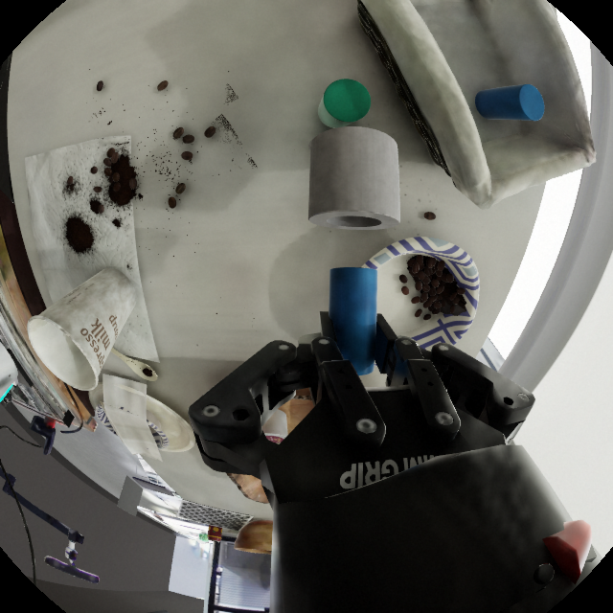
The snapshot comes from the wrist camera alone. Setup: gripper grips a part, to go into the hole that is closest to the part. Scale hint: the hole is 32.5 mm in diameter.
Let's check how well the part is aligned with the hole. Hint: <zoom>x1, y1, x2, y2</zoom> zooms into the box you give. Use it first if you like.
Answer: <zoom>200, 160, 460, 420</zoom>
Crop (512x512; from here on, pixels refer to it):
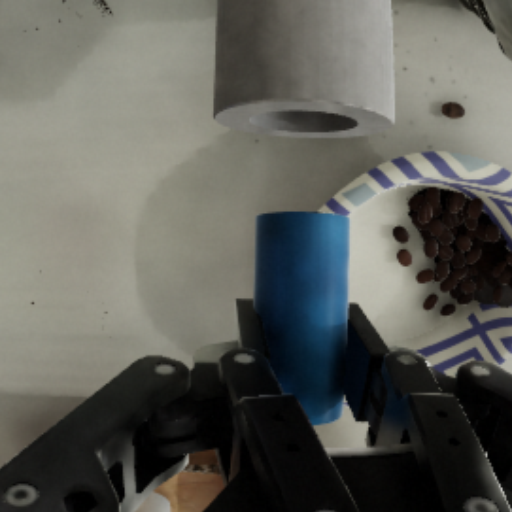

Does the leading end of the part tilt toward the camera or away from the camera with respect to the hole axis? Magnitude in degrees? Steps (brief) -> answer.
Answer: If it were straight, the part would be seen about 89° from end-on
It's seen about 84° from end-on
Its back end leans 89 - 84 = 5° toward the camera, so its leading end points away from the camera
Final answer: away, 5°

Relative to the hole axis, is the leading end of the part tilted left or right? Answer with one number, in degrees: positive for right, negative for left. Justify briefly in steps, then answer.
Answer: Leading end at x=302, y=216
50 mm back along its center line: x=297, y=381
If it were straight, that would be at x=294, y=378
The difference has a component of 4.0 px right
At about 3.22 px/mm, that's 4.0 / 3.22 = 1.2 mm
Its back end leans asin(1.2 / 50) = 1° that way, so its leading end points left
Final answer: -1

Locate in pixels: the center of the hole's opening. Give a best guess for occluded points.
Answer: x=303, y=122

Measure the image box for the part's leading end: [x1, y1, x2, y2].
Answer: [255, 211, 349, 221]

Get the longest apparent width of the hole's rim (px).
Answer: 108 px

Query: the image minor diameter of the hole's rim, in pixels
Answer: 22 px

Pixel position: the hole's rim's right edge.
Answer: x=357, y=124

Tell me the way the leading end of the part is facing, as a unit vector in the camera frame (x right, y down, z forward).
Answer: [0.02, -1.00, -0.03]

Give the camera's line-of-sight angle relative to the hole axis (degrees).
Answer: 78°

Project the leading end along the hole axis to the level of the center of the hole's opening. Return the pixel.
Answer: x=305, y=124
